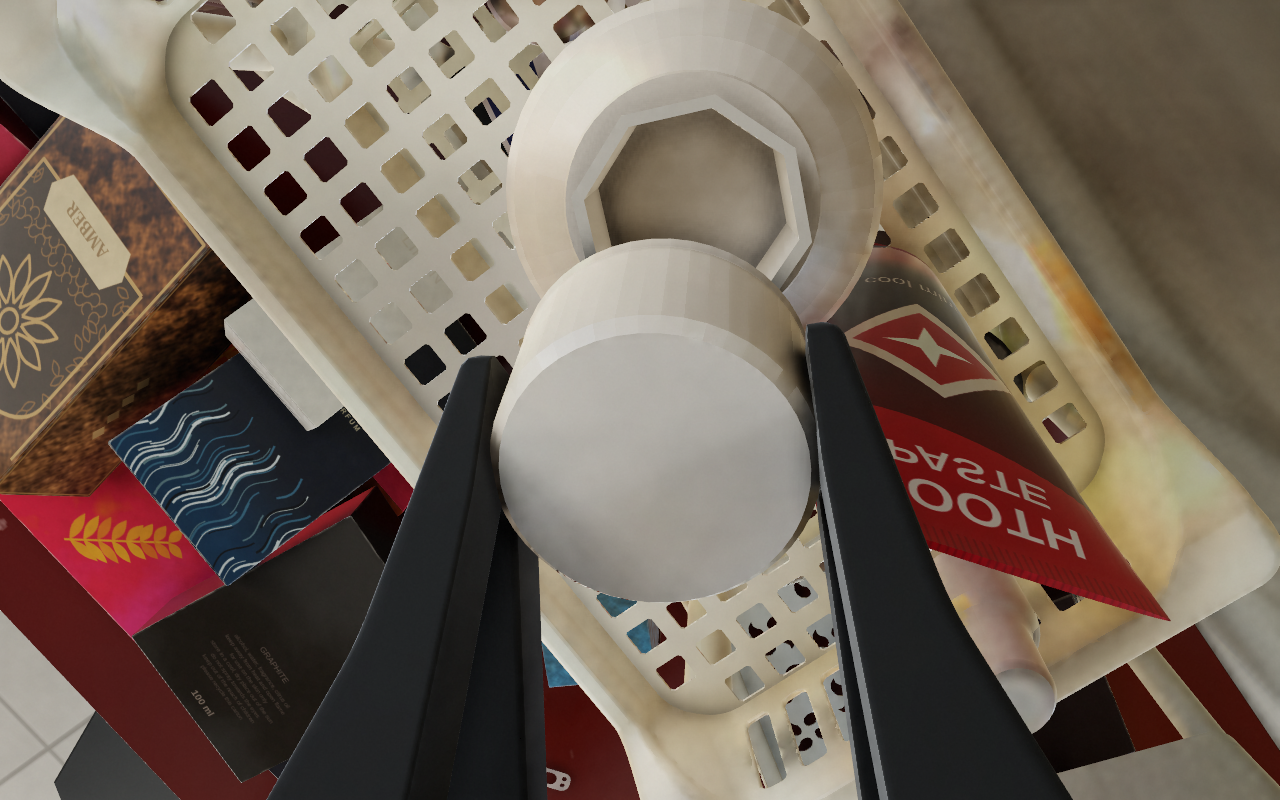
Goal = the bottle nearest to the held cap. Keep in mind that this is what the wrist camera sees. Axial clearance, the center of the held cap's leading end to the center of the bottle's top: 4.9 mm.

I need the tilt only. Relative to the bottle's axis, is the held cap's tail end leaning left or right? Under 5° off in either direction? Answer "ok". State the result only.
ok

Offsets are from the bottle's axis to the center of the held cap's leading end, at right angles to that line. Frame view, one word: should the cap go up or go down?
up

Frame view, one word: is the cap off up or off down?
down

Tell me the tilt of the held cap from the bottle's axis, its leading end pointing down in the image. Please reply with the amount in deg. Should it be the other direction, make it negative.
-11

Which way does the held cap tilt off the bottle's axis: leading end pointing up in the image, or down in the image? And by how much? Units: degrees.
up, 11°
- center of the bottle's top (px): (691, 220)
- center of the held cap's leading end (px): (664, 378)
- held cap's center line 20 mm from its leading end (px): (655, 465)
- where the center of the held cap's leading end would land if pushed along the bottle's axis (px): (666, 368)
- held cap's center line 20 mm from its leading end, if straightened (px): (658, 429)
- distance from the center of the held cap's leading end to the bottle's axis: 1.82 cm
